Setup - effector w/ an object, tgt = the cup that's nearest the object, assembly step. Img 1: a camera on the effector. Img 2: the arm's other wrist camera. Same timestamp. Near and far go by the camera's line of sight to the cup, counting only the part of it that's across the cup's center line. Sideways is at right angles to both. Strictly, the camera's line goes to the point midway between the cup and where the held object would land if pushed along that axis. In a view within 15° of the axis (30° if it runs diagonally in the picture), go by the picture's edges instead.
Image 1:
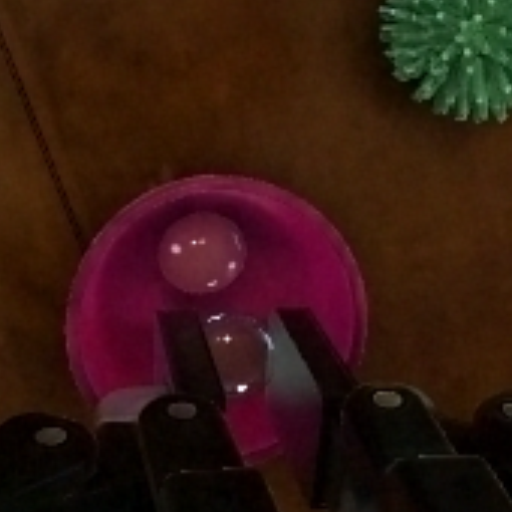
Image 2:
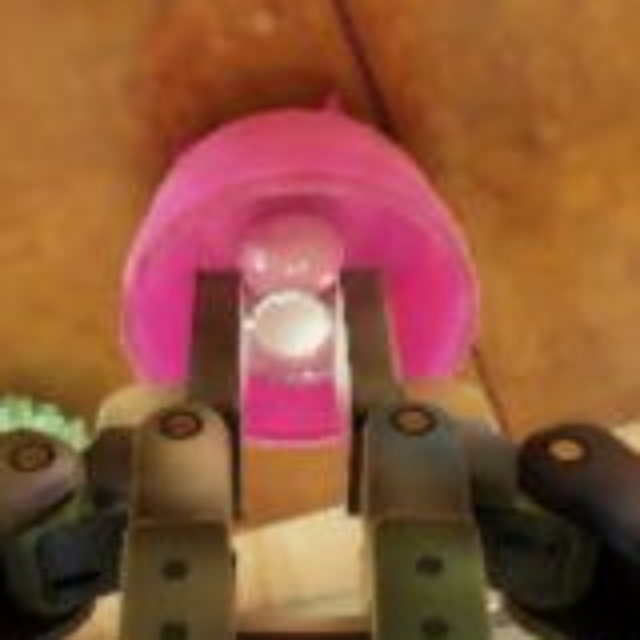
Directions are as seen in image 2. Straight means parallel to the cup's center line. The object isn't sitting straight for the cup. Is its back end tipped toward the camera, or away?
Toward

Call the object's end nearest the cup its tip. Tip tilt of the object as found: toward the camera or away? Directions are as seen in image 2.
As found, the tip is tilted 12.1° away from the camera.

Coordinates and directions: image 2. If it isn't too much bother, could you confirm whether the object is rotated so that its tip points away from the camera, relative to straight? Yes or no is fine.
Yes

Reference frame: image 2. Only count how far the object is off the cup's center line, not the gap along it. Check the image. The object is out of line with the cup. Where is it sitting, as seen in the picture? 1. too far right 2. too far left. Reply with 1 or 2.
2

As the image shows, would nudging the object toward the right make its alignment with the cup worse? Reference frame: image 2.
No

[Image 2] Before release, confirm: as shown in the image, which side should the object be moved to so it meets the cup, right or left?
Right

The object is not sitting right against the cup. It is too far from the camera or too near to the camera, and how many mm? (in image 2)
Too near to the camera, by 3 mm.

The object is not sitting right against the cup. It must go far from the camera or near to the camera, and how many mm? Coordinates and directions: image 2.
Far from the camera, by 3 mm.
